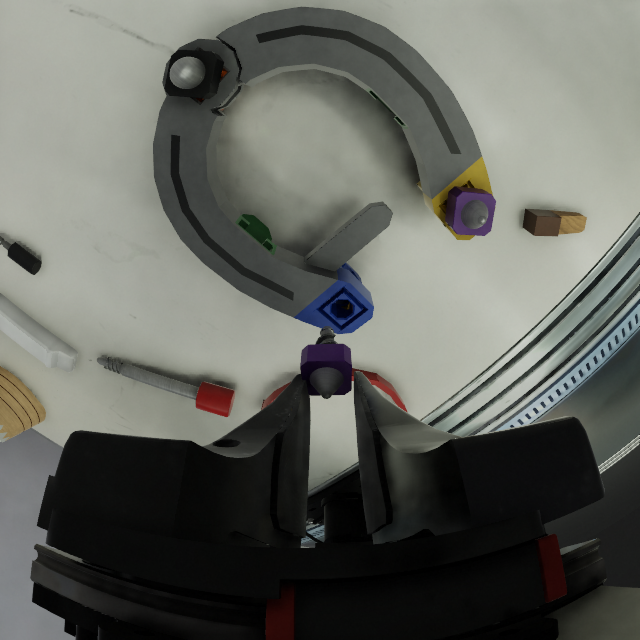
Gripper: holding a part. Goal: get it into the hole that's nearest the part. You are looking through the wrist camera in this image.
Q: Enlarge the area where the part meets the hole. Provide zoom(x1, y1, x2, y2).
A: zoom(260, 290, 360, 390)
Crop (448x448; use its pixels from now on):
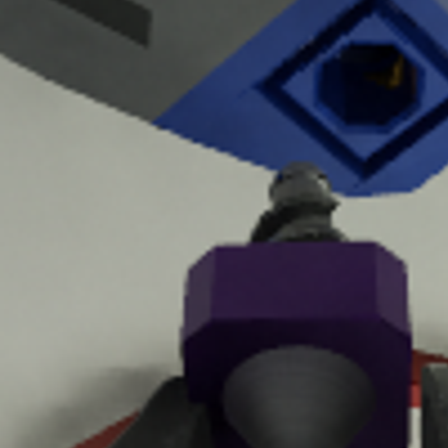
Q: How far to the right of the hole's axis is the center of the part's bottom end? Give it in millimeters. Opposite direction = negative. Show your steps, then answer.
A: Leading end at (300, 178), hole at (368, 88)
Gap along the axis ≈ 18.2 mm
Pushed straight in, it lands at (298, 88)
Its miss has a component of 69.7 px to the left
Scale that way ≈ 8.23 px/mm
Offset = 69.7 / 8.23 = 8.5 mm
Final answer: -8.5
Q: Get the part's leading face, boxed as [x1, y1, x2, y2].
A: [272, 155, 328, 200]
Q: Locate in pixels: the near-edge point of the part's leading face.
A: (299, 155)
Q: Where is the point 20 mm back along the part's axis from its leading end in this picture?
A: (299, 299)
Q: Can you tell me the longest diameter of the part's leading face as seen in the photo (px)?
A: 56
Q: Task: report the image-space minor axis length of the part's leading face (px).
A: 44
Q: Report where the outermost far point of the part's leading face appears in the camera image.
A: (302, 200)
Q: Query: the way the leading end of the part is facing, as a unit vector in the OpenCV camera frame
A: [0.02, -0.59, 0.81]
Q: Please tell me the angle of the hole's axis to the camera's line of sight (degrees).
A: 33
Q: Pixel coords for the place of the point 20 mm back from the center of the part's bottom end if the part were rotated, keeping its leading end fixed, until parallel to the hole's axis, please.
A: (303, 297)
